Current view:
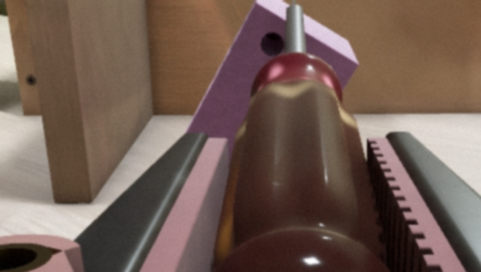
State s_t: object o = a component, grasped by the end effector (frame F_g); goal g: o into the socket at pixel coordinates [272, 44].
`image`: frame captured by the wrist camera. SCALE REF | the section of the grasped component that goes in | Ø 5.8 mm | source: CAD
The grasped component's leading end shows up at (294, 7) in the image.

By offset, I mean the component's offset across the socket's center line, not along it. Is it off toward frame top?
Yes
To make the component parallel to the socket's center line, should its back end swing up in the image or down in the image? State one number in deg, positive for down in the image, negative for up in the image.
-4
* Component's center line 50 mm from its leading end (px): (295, 40)
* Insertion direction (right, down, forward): [-0.01, -0.40, 0.91]
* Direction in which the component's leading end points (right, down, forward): [-0.01, -0.47, 0.88]
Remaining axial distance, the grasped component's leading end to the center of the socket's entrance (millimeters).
Unclear when looking along the axis: probably 0 to 20 mm. A side view would help.
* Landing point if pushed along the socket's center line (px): (294, 2)
